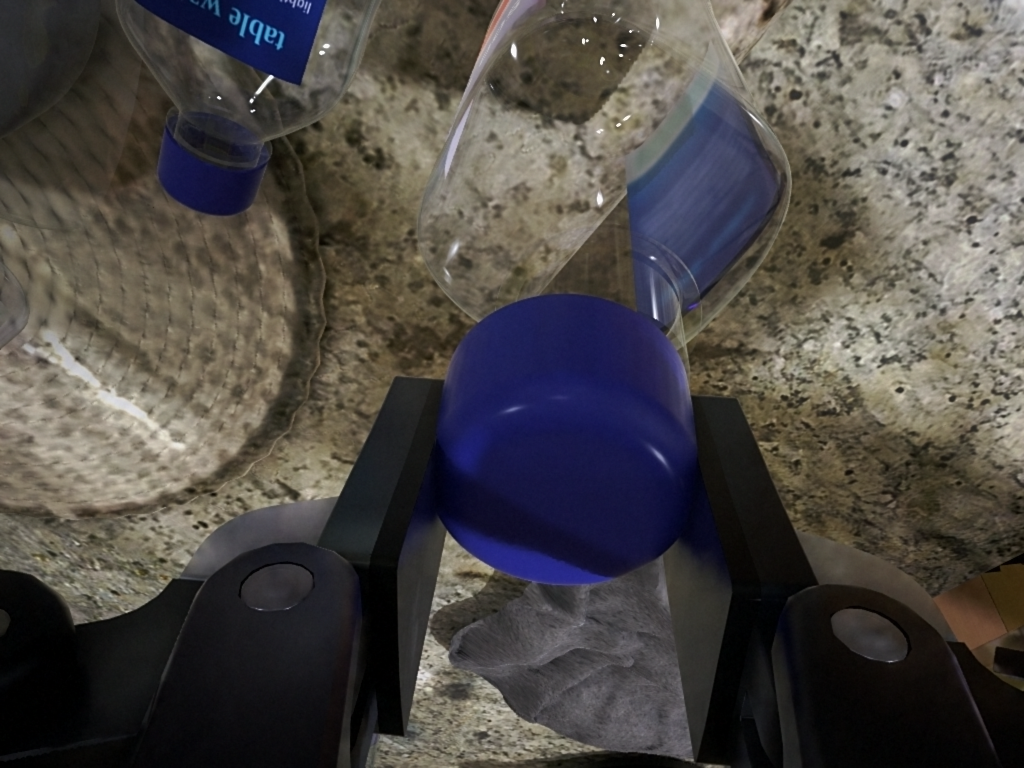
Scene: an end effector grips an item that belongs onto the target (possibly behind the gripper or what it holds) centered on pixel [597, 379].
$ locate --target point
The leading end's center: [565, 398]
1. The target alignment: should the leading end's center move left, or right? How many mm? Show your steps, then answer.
Leading end at [565, 398], target at [597, 379]
Gap along the axis ≈ 7.8 mm
Pushed straight on, it lands at [566, 361]
Its miss has a component of 30.9 px left
Scale that way ≈ 7.24 px/mm
Offset = 30.9 / 7.24 = 4.3 mm
Answer: right, 4.3 mm

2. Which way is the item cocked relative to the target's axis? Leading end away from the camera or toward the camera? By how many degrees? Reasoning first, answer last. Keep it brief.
If it were straight, the item would be seen about 41° from end-on
It's seen about 37° from end-on
Its back end leans 41 - 37 = 4° toward the camera, so its leading end points away from the camera
Answer: away, 4°

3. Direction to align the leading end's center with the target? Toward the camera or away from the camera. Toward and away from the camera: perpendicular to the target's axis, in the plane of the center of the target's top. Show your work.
Leading end at [565, 398], target at [597, 379]
Gap along the axis ≈ 7.8 mm
Pushed straight on, it lands at [566, 361]
Its miss has a component of 18.1 px toward the camera
Scale that way ≈ 5.63 px/mm
Offset = 18.1 / 5.63 = 3.2 mm
Answer: away

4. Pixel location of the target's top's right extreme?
[690, 381]

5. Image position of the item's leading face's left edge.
[446, 396]

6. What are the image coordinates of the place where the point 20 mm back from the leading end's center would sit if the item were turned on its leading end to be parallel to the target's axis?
[559, 518]
